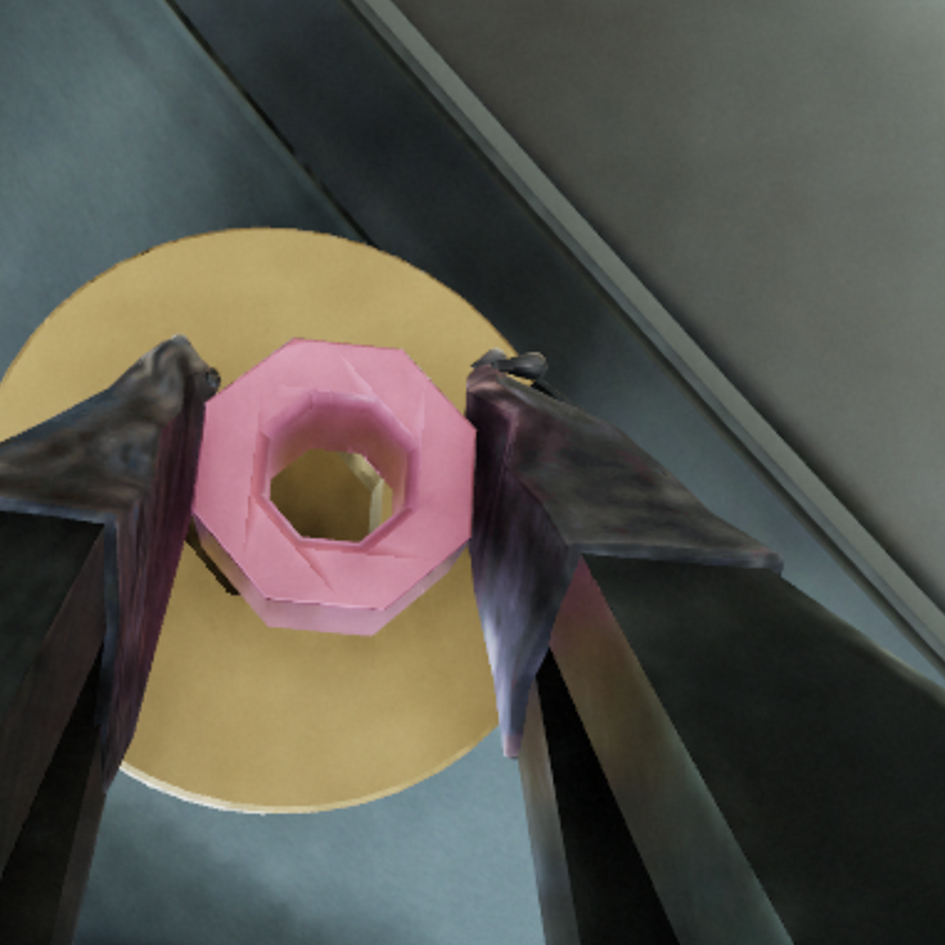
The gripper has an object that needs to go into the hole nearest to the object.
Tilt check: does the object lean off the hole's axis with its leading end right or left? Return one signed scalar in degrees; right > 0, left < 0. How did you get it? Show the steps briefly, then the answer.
Leading end at (329, 512)
10 mm back along its center line: (334, 480)
If it were straight, that would be at (347, 479)
The difference has a component of 12.4 px left
At about 13.41 px/mm, that's 12.4 / 13.41 = 0.9 mm
Its back end leans asin(0.9 / 10) = 5° that way, so its leading end points right
So: 5
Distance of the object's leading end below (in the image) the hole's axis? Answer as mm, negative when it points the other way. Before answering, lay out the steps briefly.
Leading end at (329, 512), hole at (281, 500)
Gap along the axis ≈ 24.5 mm
Pushed straight in, it lands at (297, 572)
Its miss has a component of 69.8 px down in the image
Scale that way ≈ 9.46 px/mm
Offset = 69.8 / 9.46 = 7.4 mm
So: 7.4
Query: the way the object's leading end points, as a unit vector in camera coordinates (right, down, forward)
[-0.14, 0.49, 0.86]
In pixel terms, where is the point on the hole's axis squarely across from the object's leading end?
(309, 425)
